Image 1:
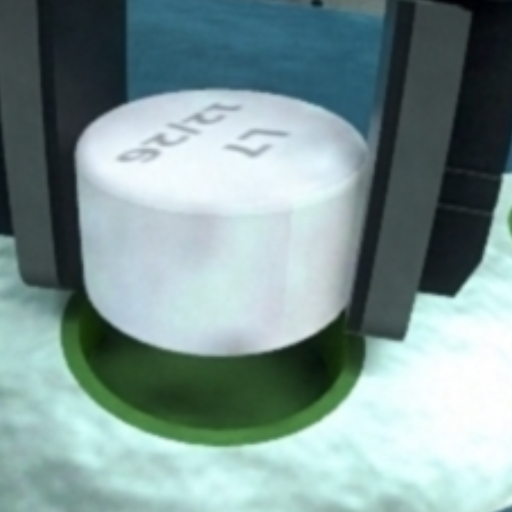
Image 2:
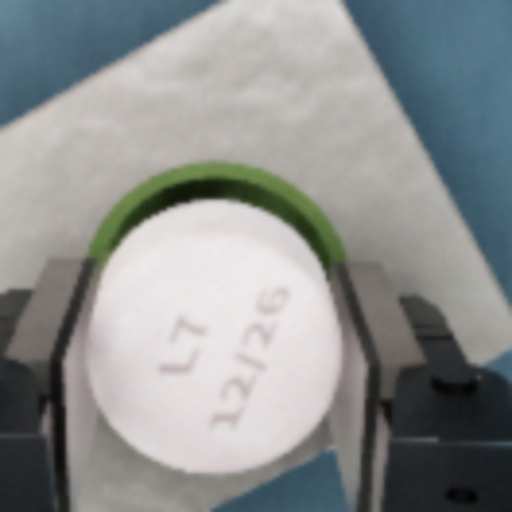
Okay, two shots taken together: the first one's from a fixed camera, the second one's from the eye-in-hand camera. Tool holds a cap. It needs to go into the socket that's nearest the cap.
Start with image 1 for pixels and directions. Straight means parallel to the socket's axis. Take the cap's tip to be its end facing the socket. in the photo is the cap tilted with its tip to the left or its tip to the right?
right
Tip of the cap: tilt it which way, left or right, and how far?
3.6° to the left
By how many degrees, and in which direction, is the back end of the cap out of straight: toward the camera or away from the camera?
3.3°, away from the camera
